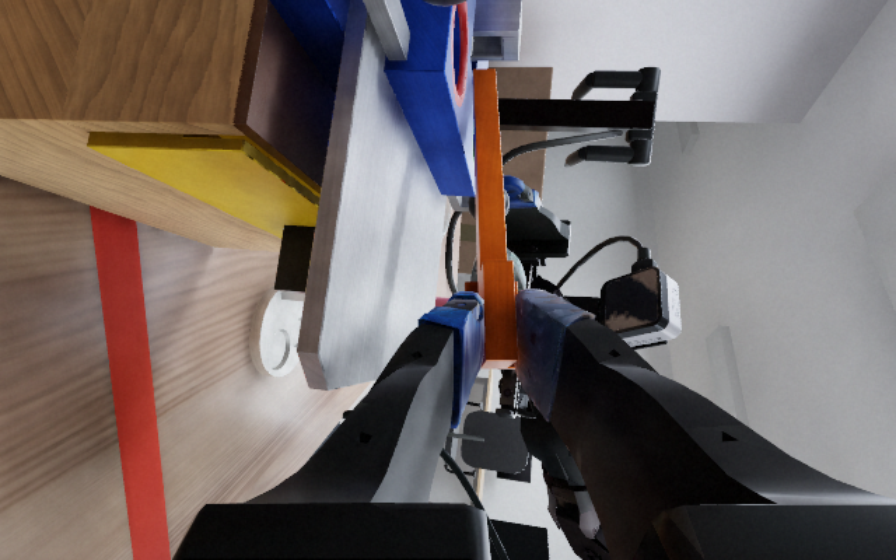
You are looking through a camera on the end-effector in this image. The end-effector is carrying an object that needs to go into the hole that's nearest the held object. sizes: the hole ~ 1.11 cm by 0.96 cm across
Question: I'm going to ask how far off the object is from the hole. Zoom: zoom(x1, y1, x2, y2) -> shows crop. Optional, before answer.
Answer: zoom(440, 20, 580, 160)
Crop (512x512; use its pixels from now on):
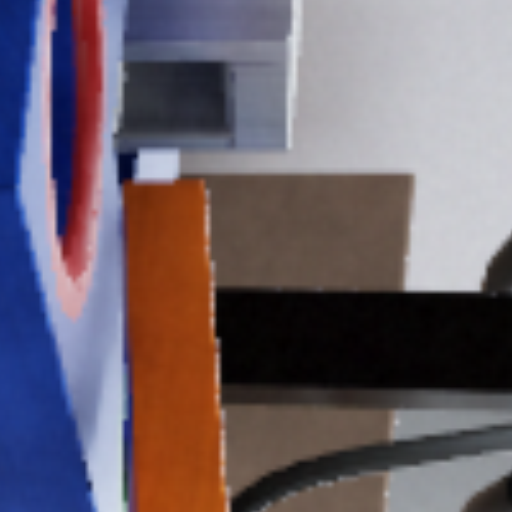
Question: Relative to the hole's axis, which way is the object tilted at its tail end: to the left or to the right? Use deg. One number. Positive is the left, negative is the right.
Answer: -6
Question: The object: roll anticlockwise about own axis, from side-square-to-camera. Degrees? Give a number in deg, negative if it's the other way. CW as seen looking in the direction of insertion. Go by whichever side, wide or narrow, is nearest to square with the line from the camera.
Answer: -6
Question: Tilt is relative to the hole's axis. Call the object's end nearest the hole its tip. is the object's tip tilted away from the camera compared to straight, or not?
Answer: yes
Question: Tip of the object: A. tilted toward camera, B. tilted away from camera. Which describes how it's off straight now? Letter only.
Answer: B
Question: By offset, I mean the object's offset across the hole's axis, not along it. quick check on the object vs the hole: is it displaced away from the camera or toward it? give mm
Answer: toward the camera, 1.7 mm
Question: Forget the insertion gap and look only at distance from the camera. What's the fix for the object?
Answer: Move it away from the camera.
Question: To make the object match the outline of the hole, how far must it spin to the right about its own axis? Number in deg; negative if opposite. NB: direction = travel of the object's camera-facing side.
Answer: -8
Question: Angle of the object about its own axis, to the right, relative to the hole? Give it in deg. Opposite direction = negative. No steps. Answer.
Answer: 8
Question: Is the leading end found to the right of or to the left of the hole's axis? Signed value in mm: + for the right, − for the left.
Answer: 0.3
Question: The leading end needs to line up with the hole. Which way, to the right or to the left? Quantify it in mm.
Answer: 0.3 mm left
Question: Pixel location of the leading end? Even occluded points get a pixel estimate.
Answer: (161, 197)
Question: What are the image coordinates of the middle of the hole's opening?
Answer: (168, 99)
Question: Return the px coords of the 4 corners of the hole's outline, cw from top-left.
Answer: (107, 64), (224, 63), (227, 131), (116, 132)
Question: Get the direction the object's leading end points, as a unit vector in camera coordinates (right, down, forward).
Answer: [0.00, -0.96, 0.29]
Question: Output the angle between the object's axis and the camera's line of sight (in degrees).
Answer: 47
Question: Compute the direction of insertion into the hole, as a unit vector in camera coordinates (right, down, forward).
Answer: [0.10, -0.98, 0.14]
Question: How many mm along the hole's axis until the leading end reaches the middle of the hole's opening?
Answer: 11.8 mm
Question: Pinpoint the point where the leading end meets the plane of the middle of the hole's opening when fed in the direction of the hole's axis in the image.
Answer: (172, 87)
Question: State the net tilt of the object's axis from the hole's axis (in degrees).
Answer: 11
